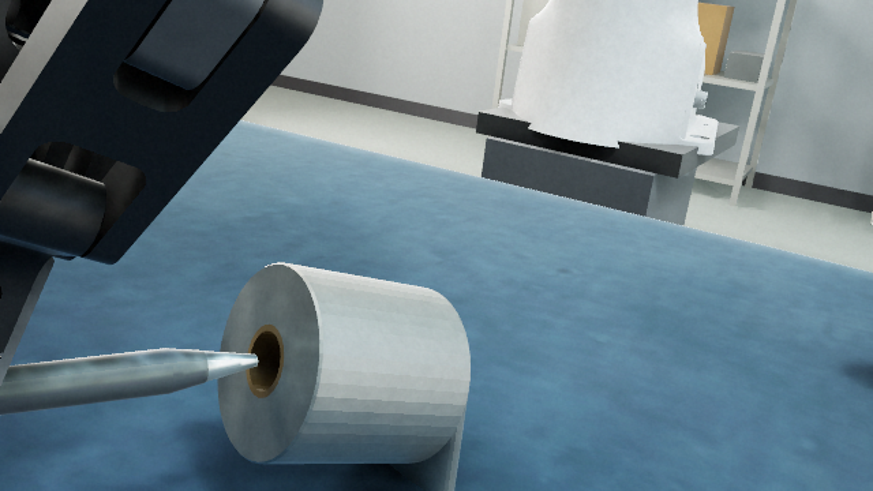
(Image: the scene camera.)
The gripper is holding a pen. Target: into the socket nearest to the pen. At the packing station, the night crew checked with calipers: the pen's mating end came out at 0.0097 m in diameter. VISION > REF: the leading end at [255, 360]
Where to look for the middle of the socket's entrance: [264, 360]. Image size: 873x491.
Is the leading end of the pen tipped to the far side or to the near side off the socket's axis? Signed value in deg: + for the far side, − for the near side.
-5.7

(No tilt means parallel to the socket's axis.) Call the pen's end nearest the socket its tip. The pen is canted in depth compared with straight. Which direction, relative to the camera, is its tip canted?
Toward the camera

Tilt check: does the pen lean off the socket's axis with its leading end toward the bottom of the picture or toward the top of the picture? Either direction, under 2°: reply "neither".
Up

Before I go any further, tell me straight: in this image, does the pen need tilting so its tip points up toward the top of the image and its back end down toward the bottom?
No

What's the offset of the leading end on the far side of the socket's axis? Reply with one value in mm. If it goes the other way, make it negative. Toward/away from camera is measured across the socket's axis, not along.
-0.2

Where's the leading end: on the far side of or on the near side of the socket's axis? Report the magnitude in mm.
0.2 mm to the near side
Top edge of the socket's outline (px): [267, 330]
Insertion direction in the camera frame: [0.75, 0.17, 0.65]
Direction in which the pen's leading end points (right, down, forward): [0.81, -0.03, 0.59]
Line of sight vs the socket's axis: 60.1°
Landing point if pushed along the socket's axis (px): [264, 361]
